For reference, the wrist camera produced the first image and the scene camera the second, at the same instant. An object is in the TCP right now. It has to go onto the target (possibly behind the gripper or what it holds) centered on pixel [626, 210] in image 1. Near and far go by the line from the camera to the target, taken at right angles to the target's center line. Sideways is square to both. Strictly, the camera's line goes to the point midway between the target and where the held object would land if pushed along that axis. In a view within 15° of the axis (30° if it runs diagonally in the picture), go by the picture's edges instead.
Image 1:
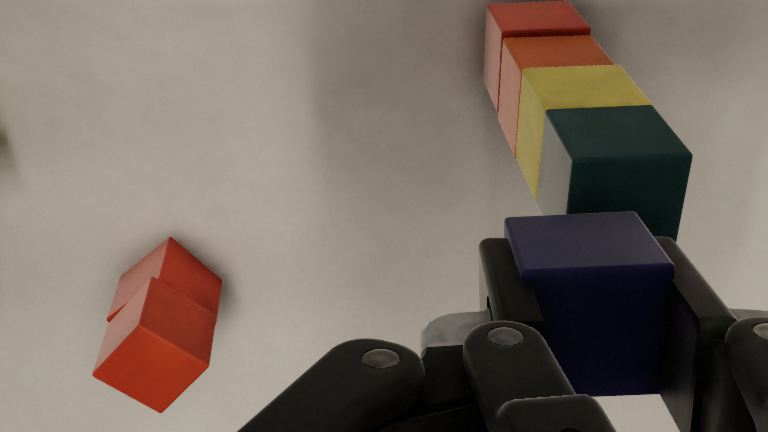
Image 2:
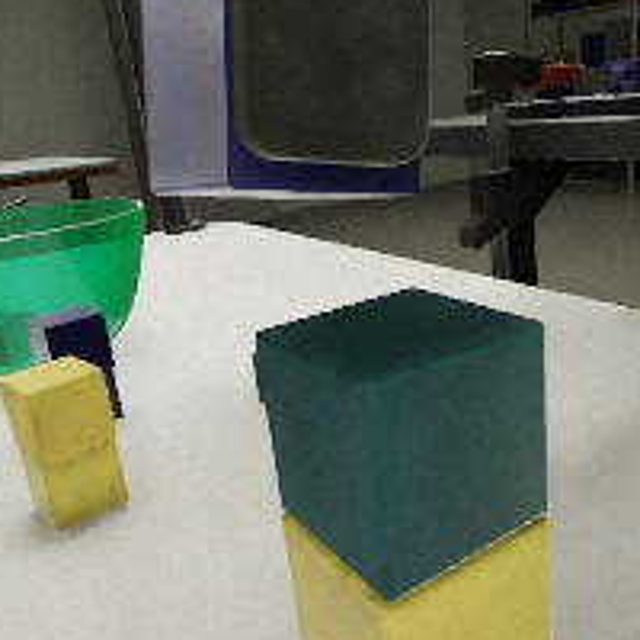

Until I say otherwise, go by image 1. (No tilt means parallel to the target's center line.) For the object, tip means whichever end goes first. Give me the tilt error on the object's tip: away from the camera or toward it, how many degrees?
Away from the camera, 11°
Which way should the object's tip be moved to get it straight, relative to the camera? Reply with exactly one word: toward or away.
toward
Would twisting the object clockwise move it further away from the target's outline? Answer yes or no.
No
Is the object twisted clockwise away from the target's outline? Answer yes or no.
No
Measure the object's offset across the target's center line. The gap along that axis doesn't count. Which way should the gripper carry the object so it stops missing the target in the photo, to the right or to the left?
It should carry it to the right.
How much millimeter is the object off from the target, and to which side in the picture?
16.1 mm to the left
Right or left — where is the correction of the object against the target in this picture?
Right
